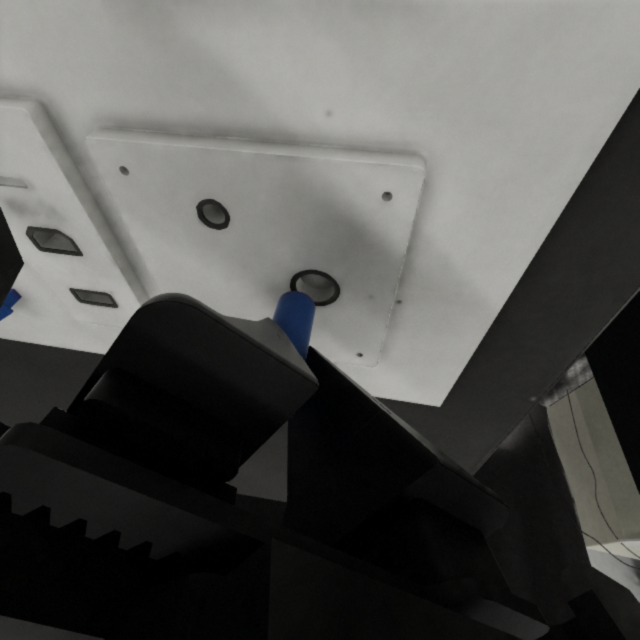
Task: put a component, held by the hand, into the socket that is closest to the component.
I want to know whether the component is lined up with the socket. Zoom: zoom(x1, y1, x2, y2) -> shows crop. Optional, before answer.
zoom(240, 240, 360, 360)
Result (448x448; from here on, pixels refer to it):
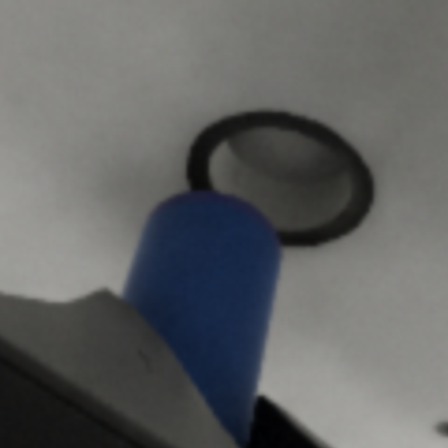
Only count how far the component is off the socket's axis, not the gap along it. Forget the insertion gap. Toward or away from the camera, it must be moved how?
Toward the camera
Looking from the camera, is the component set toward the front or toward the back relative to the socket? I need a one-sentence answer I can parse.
It is set toward the back.
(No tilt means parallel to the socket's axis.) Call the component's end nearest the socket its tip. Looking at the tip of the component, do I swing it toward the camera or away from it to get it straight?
Toward
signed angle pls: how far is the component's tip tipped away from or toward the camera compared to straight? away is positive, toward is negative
+10°
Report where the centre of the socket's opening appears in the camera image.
(279, 182)
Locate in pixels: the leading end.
(212, 245)
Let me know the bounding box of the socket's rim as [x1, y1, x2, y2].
[207, 127, 352, 233]
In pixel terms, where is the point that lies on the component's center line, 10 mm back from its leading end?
(196, 303)
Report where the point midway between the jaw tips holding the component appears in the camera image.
(181, 383)
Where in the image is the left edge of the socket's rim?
(208, 163)
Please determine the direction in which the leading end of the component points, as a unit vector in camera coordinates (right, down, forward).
[0.11, -0.64, 0.76]
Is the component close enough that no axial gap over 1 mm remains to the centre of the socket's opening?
No
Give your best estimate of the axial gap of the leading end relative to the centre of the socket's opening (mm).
8.4
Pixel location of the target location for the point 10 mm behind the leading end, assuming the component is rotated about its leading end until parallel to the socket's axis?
(192, 314)
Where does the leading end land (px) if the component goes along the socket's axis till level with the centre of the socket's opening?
(227, 193)
